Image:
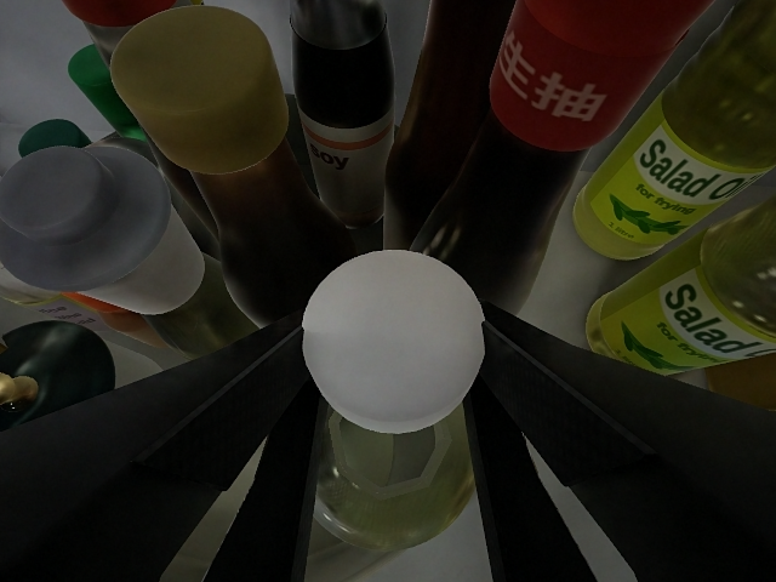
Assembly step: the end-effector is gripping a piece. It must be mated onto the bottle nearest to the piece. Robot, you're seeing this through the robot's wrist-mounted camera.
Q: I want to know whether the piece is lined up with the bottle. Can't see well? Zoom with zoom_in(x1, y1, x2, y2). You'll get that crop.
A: zoom_in(220, 172, 630, 582)
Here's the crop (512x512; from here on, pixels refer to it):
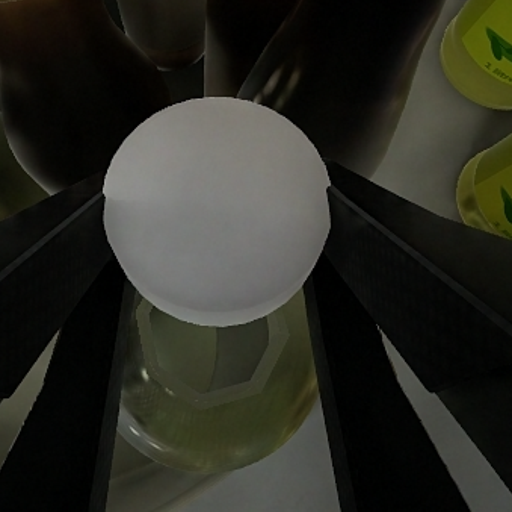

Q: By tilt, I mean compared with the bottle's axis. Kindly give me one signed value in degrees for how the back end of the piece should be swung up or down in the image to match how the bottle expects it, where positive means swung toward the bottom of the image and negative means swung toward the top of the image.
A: +10°

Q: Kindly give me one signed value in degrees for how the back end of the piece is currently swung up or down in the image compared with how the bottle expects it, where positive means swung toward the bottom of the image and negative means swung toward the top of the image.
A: -10°

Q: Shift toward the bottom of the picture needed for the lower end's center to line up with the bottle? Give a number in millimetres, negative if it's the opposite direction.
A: 14.3
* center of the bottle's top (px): x=211, y=323
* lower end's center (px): x=217, y=221
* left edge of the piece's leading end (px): x=115, y=222
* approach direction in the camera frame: [-0.02, 0.37, 0.93]
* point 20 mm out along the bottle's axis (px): x=215, y=318
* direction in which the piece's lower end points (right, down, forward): [0.02, 0.52, 0.85]

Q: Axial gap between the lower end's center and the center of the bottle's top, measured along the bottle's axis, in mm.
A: Can't tell exactly when looking along the axis: roughly 5 to 16 mm. A side view would settle it.
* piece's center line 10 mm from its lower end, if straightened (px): x=219, y=204
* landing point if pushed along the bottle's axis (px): x=214, y=237
